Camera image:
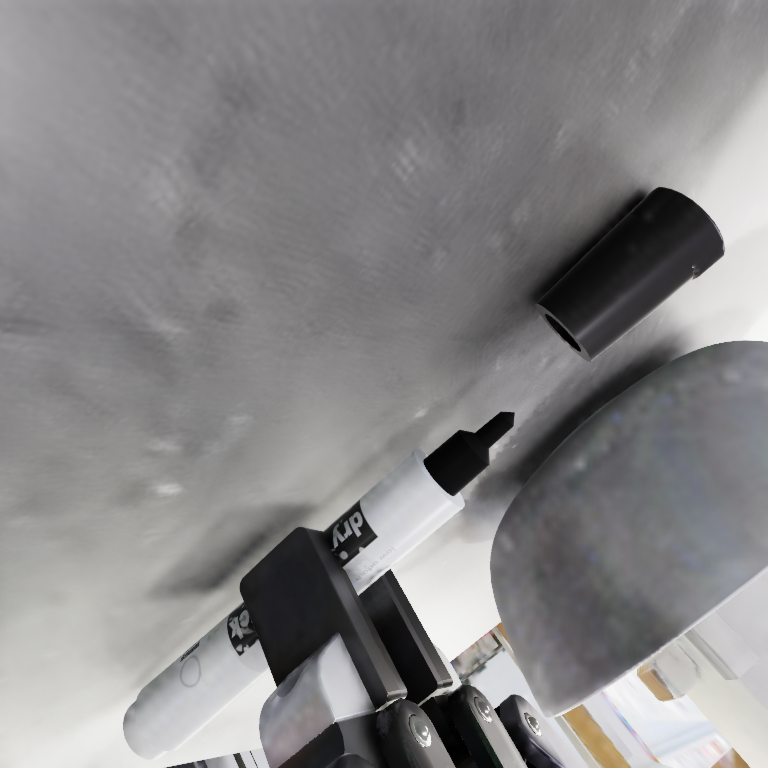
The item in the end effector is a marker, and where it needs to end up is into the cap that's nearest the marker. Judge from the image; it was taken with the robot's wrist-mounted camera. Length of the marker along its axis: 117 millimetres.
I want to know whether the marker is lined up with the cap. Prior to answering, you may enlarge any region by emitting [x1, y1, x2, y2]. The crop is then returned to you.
[340, 300, 640, 600]
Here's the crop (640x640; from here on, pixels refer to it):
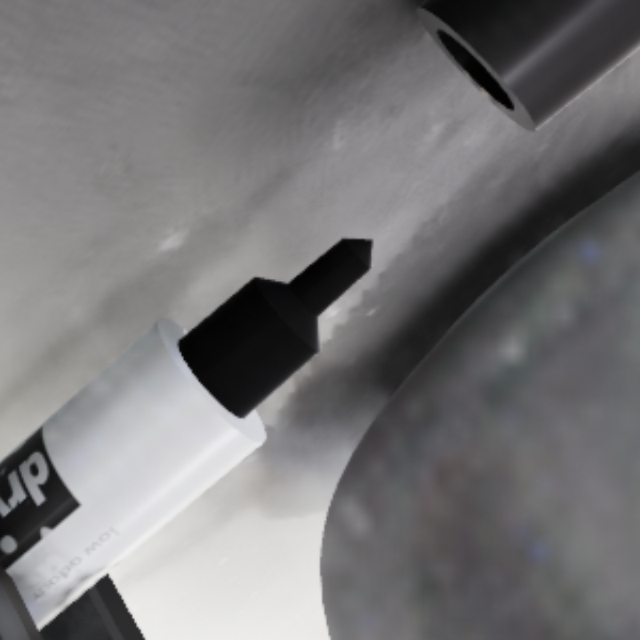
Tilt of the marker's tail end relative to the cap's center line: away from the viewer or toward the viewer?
Away
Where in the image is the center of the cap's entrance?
[475, 69]
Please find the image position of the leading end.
[372, 239]
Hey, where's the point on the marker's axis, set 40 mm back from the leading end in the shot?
[75, 497]
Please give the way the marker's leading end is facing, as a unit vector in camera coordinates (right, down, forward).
[0.72, -0.67, -0.19]
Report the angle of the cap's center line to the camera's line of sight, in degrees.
81.7°
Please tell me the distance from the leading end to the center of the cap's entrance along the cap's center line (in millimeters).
18.0 mm
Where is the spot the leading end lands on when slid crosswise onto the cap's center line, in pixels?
[332, 195]
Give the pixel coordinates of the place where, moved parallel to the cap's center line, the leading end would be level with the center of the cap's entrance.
[517, 113]
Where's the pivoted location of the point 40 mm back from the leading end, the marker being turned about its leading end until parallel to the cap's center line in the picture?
[70, 503]
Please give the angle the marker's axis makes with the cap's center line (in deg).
3.2°
